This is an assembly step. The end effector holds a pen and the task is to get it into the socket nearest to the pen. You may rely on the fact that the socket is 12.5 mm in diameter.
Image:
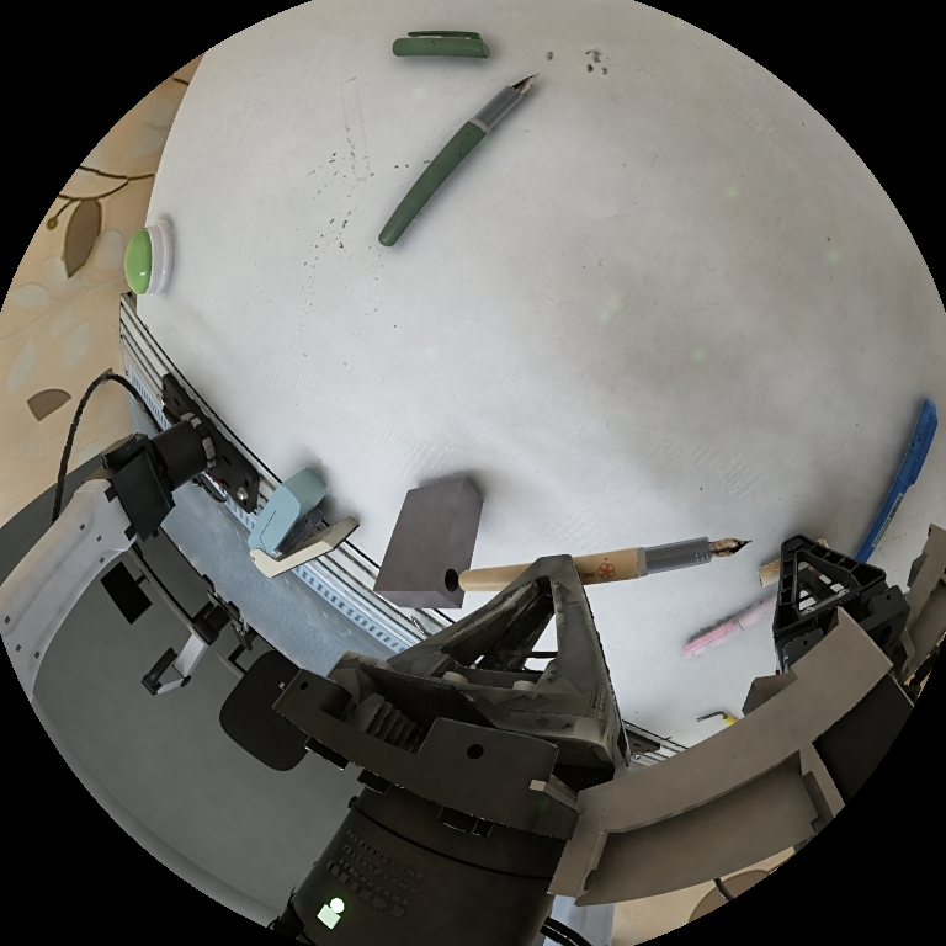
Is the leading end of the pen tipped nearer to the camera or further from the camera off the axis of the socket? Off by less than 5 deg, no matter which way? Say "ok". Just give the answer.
ok
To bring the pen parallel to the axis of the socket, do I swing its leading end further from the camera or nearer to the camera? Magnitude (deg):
0 deg
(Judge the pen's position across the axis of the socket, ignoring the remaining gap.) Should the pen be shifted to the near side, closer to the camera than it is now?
No
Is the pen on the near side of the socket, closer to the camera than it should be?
Yes
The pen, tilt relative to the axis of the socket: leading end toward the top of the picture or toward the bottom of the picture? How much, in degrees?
0 deg
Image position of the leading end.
[461, 581]
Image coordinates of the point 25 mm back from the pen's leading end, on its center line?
[509, 578]
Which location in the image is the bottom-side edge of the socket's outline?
[452, 592]
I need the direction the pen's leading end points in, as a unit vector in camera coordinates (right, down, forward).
[-0.85, 0.21, 0.48]
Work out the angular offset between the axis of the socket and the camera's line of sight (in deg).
55
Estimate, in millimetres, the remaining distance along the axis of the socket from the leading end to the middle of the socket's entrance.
12 mm
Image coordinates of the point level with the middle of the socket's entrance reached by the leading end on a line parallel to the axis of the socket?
[441, 582]
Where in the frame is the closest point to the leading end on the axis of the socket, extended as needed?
[471, 579]
